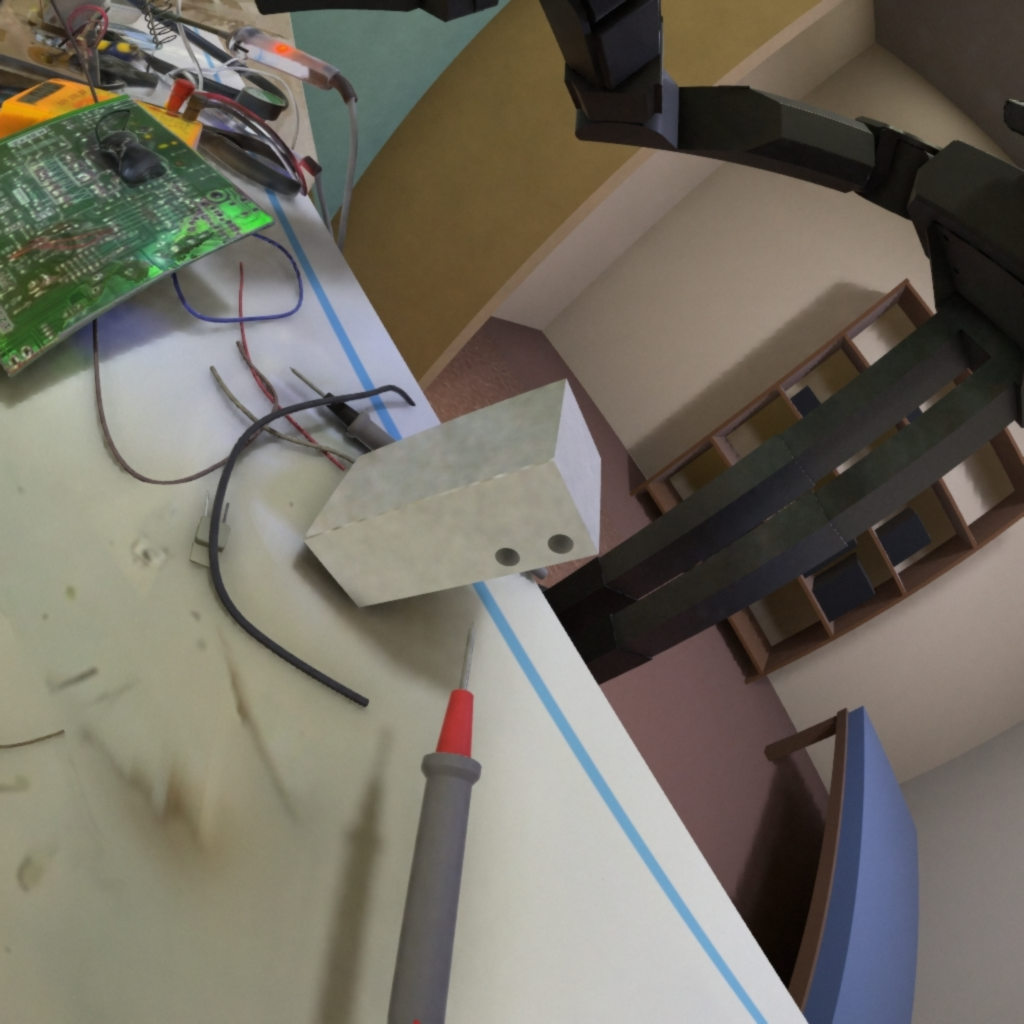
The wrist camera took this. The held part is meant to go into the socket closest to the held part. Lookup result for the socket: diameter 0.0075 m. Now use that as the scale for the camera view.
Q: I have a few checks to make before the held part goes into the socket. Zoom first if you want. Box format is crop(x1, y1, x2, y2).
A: crop(410, 490, 650, 730)
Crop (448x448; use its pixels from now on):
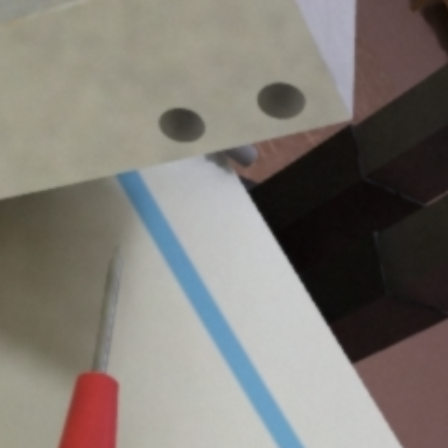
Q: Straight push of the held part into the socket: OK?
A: Not yet. Swing the held part's rear end 5 degrees to the left and 5 degrees toward the viewer, pivoting on its leading end. Shift the held part 5 mm to the right and 2 mm toward the viewer. Then guide it straight in.
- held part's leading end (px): (118, 243)
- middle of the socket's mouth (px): (181, 125)
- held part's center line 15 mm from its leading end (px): (104, 334)
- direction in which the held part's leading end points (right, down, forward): [0.09, -0.69, 0.72]
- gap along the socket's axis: 25 mm
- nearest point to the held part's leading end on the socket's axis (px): (154, 243)
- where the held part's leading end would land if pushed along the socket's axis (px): (149, 127)
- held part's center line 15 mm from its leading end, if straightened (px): (96, 328)
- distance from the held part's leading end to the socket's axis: 5 mm
